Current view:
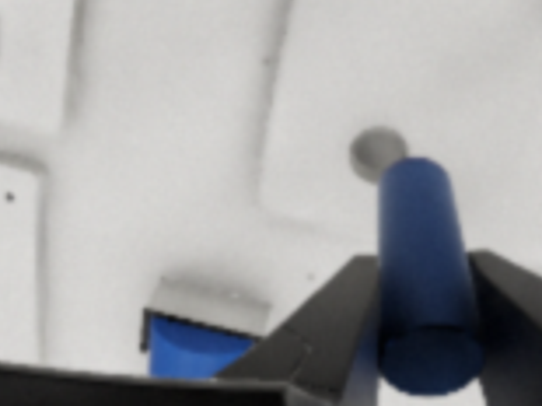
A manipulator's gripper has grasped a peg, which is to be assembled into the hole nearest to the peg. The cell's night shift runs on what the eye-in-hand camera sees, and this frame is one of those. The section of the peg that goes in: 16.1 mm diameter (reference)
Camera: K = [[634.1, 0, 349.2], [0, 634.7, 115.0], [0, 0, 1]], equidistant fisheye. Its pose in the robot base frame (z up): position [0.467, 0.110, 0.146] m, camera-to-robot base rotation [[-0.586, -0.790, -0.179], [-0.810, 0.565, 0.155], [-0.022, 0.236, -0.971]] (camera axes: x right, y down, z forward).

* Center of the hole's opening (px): [379, 155]
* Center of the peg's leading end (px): [414, 189]
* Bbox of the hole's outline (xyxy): [348, 126, 409, 184]
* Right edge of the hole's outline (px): [409, 151]
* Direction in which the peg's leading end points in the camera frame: [0.03, -0.42, 0.91]
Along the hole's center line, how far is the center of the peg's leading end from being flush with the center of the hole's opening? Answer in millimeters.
Can't tell exactly from this far: probably 39 to 57 mm. A closer look would help.
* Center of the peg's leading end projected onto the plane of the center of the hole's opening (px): [402, 135]
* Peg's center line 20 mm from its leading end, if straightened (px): [422, 227]
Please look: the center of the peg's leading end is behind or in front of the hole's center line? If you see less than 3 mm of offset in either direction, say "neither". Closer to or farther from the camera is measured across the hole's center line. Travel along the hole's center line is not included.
In front
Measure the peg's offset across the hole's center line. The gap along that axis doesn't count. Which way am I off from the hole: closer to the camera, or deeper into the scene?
Closer to the camera.
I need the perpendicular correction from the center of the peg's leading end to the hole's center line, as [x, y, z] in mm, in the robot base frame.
[-1.1, 8.7, 0.0]
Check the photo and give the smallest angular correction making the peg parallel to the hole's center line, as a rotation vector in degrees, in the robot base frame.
[7, 8, 0]
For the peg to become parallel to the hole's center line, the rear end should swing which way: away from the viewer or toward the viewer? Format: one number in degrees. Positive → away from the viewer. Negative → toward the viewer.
-10.7
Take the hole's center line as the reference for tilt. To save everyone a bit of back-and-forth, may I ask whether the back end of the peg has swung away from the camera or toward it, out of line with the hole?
Away
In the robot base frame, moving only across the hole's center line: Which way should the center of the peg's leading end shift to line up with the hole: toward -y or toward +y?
+y
